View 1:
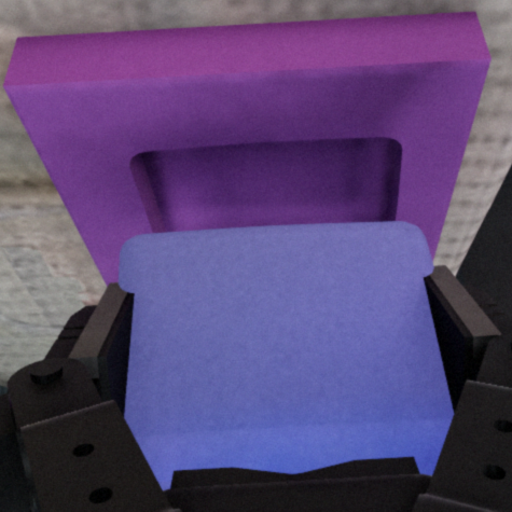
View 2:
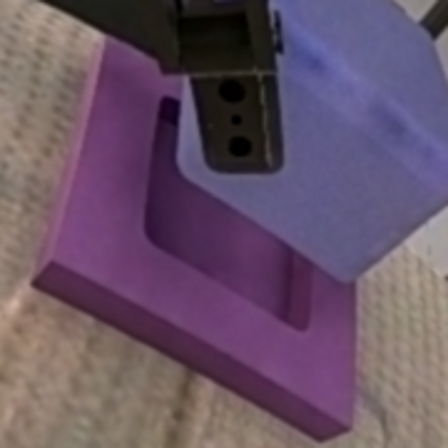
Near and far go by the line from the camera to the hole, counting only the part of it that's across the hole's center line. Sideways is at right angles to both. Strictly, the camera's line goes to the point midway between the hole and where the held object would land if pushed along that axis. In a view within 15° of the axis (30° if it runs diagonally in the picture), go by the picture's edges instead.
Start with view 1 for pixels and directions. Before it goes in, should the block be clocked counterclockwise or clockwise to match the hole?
counterclockwise
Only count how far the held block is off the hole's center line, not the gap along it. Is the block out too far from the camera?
No
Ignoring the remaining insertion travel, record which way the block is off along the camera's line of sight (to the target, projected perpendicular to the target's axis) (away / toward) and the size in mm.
Toward, 5.0 mm
